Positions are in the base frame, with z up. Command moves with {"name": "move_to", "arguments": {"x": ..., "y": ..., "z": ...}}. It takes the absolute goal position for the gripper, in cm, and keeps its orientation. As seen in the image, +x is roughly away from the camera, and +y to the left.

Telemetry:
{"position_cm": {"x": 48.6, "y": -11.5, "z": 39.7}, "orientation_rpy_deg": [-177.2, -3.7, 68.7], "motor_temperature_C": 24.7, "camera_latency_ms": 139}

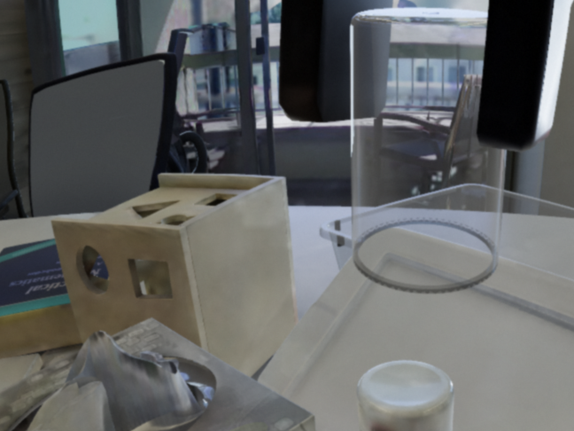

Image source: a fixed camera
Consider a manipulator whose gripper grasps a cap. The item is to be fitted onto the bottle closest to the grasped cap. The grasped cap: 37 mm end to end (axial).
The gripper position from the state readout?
{"x": 48.6, "y": -11.5, "z": 39.7}

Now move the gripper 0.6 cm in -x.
{"name": "move_to", "arguments": {"x": 48.0, "y": -11.5, "z": 39.7}}

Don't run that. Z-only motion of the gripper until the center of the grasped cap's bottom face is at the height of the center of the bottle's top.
{"name": "move_to", "arguments": {"x": 48.6, "y": -11.5, "z": 37.7}}

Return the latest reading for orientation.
[-177.2, -3.7, 68.7]
